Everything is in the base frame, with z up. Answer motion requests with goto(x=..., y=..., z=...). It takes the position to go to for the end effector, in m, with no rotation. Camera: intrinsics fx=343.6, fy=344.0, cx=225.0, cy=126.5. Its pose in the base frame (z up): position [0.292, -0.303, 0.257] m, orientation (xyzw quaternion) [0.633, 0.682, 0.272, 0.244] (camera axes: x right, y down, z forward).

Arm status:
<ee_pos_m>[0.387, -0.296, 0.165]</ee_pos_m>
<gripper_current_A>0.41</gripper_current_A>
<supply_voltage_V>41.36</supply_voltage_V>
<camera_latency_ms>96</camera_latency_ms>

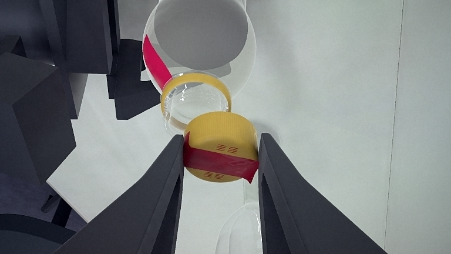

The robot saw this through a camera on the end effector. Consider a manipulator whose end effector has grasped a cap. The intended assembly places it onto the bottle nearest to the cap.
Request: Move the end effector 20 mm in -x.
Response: goto(x=0.367, y=-0.296, z=0.165)
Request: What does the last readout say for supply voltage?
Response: 41.36 V
